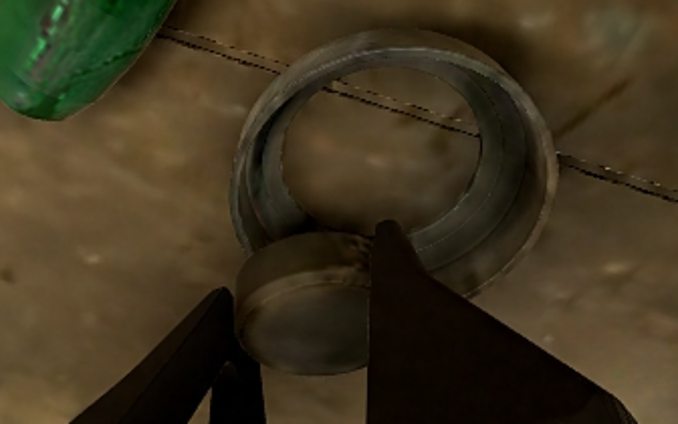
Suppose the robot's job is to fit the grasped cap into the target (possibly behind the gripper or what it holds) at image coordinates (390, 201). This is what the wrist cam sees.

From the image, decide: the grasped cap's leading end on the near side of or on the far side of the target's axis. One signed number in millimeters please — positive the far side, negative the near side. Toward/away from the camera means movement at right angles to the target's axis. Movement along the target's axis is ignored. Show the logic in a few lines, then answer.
Leading end at (317, 285), target at (390, 201)
Gap along the axis ≈ 12.8 mm
Pushed straight in, it lands at (314, 245)
Its miss has a component of 32.3 px to the far side
Scale that way ≈ 4.13 px/mm
Offset = 32.3 / 4.13 = 7.8 mm
Answer: 7.8

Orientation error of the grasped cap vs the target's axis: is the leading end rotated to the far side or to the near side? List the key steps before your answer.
Leading end at (317, 285)
10 mm back along its center line: (322, 329)
If it were straight, that would be at (320, 321)
The difference has a component of 9.6 px to the far side
At about 4.22 px/mm, that's 9.6 / 4.22 = 2.3 mm
Its rear end leans asin(2.3 / 10) = 13° that way, so its leading end points to the near side
Answer: Near side

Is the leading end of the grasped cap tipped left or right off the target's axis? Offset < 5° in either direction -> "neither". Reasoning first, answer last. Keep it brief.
Leading end at (317, 285)
10 mm back along its center line: (322, 329)
If it were straight, that would be at (320, 321)
The difference has a component of 0.7 px right
At about 5.62 px/mm, that's 0.7 / 5.62 = 0.1 mm
Its rear end leans asin(0.1 / 10) = 1° that way, so its leading end points left
Answer: neither

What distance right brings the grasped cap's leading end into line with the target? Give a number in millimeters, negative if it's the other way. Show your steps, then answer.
Leading end at (317, 285), target at (390, 201)
Gap along the axis ≈ 12.8 mm
Pushed straight in, it lands at (314, 245)
Its miss has a component of 81.6 px left
Scale that way ≈ 5.09 px/mm
Offset = 81.6 / 5.09 = 16.0 mm
Answer: 16.0
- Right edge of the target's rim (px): (548, 177)
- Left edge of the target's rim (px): (241, 223)
